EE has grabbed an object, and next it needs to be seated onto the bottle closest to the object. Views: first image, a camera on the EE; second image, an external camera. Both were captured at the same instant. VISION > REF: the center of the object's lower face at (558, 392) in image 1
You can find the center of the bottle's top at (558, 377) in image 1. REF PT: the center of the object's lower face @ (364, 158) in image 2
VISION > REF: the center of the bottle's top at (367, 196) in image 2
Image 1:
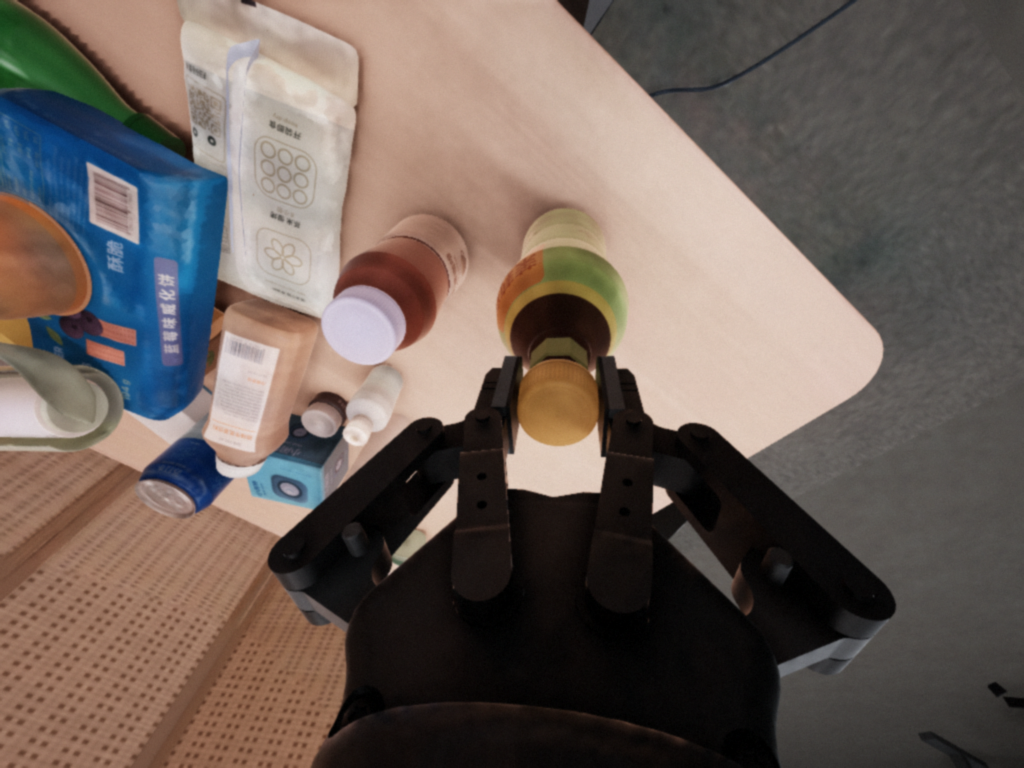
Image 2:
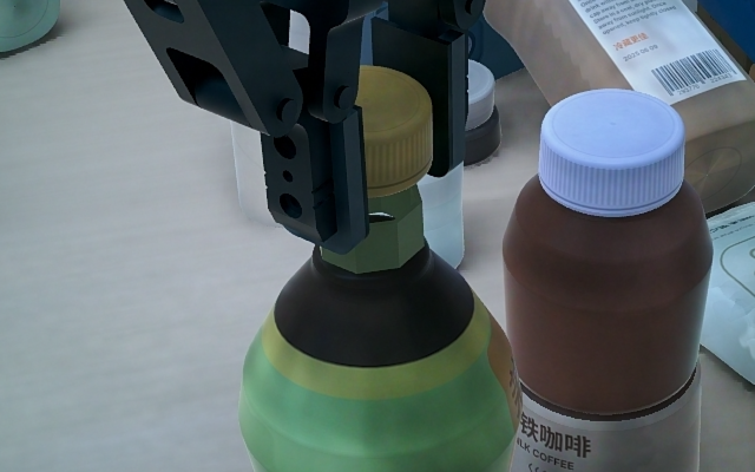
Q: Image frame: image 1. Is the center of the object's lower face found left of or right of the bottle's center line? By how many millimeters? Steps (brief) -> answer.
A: Leading end at (558, 392), bottle at (558, 377)
Gap along the axis ≈ 10.7 mm
Pushed straight on, it lands at (558, 378)
Its miss has a component of 0.1 px right
Scale that way ≈ 2.35 px/mm
Offset = 0.1 / 2.35 = 0.0 mm
=> 0.0 mm

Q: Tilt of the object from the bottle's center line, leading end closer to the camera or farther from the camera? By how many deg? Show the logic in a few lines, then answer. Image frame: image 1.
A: If it were straight, the object would be seen about 36° from end-on
It's seen about 31° from end-on
Its tail end leans 36 - 31 = 5° closer to the camera, so its leading end points farther from the camera
=> farther, 5°
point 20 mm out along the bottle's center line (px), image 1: (557, 406)
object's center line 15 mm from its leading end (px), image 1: (557, 413)
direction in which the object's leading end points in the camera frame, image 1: [0.12, -0.50, 0.86]
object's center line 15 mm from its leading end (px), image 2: (365, 105)
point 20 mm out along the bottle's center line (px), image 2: (363, 125)
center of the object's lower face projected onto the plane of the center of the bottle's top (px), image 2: (366, 195)

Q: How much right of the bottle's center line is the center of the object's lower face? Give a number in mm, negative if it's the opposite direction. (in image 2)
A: -0.3

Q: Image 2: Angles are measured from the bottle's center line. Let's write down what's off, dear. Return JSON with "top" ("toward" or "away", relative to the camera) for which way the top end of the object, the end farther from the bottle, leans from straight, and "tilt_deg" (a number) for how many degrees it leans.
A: {"top": "toward", "tilt_deg": 3}

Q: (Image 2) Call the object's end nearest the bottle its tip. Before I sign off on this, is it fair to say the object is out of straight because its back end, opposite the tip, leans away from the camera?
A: No
